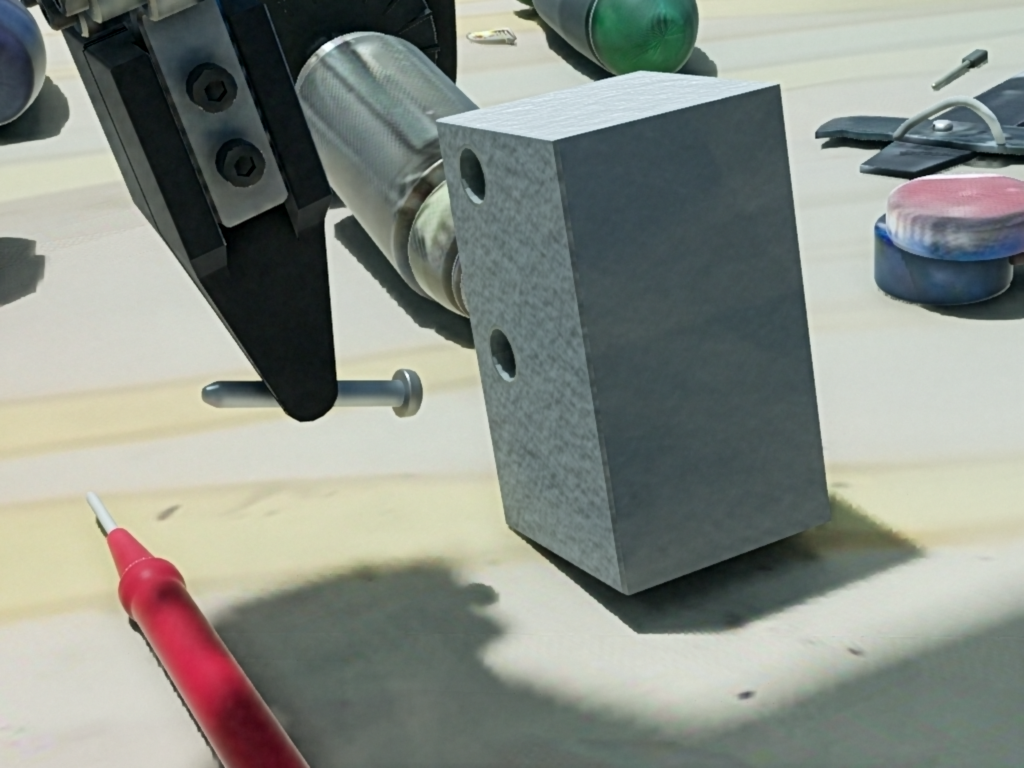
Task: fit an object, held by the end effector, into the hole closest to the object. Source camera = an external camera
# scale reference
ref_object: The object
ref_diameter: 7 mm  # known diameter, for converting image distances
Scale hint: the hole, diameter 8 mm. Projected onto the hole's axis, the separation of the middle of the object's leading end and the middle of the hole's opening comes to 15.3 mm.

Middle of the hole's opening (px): (502, 355)
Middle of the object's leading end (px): (417, 393)
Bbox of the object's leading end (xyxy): [407, 369, 427, 416]
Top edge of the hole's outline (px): (494, 328)
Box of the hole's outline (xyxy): [490, 329, 515, 381]
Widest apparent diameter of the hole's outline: 54 px
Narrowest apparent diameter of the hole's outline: 21 px
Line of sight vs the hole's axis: 67.1°
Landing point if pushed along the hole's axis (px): (511, 364)
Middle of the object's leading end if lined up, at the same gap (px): (409, 383)
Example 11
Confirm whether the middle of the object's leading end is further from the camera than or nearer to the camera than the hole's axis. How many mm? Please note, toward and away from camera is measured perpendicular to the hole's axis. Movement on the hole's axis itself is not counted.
Nearer, 2.0 mm
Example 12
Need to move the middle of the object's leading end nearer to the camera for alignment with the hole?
No
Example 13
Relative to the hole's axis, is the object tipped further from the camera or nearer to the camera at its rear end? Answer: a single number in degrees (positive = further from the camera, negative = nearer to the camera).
-6.2
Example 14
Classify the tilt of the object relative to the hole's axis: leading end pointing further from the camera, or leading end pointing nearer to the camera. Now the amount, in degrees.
Further, 6.2°
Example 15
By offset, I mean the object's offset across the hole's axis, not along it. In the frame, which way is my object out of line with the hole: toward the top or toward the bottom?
bottom
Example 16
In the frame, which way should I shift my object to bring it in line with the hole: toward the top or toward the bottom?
top
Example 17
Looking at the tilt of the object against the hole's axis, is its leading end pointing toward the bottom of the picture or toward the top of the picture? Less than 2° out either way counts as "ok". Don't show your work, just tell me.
Down
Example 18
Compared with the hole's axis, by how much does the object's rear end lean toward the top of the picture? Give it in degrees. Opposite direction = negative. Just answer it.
14.8
